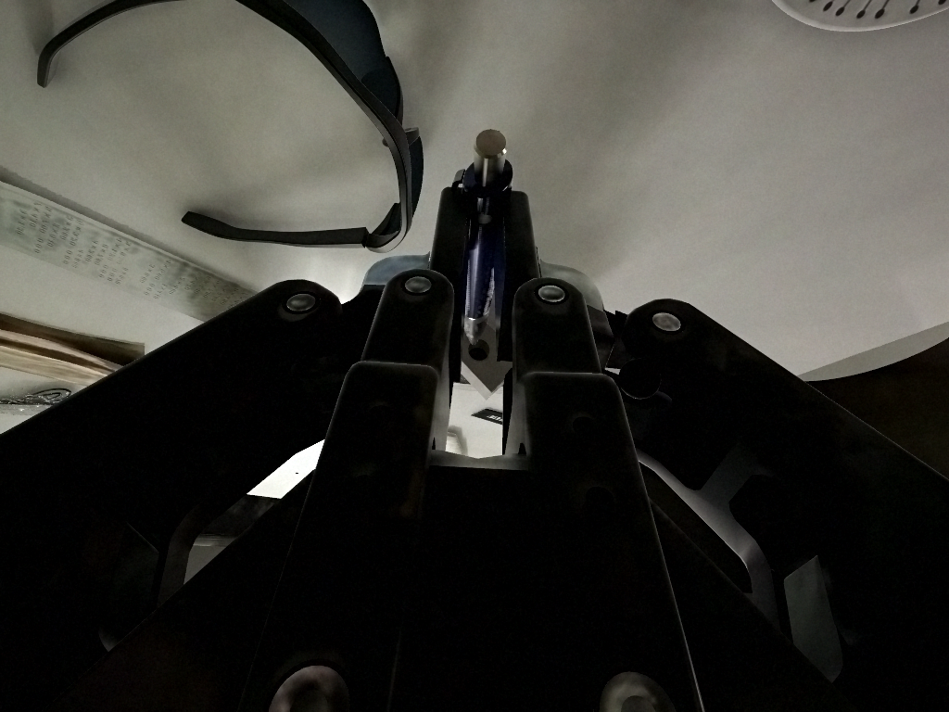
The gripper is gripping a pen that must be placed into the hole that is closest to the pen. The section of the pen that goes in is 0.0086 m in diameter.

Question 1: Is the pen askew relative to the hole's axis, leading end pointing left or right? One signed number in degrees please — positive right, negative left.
+0.6

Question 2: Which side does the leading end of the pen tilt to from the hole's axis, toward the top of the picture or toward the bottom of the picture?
down

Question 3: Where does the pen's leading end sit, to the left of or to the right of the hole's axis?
left

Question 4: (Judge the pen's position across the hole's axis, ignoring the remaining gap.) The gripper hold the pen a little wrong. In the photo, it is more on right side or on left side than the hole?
Left side

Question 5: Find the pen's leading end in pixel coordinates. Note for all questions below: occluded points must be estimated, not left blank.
(472, 342)

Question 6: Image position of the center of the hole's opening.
(479, 349)

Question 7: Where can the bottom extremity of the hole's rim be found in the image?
(479, 360)

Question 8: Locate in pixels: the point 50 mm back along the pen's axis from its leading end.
(475, 308)

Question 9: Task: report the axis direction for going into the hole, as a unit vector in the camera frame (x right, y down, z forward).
[-0.04, 0.18, 0.98]

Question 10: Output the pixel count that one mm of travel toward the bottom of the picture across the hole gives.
1.9

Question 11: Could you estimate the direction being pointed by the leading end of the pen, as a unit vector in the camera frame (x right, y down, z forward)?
[-0.03, 0.24, 0.97]

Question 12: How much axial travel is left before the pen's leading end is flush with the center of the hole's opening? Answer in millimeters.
Unclear when looking along the axis: roughly 3 to 29 mm. A look from the side would settle it.

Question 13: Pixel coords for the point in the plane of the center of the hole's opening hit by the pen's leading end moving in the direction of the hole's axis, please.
(471, 349)
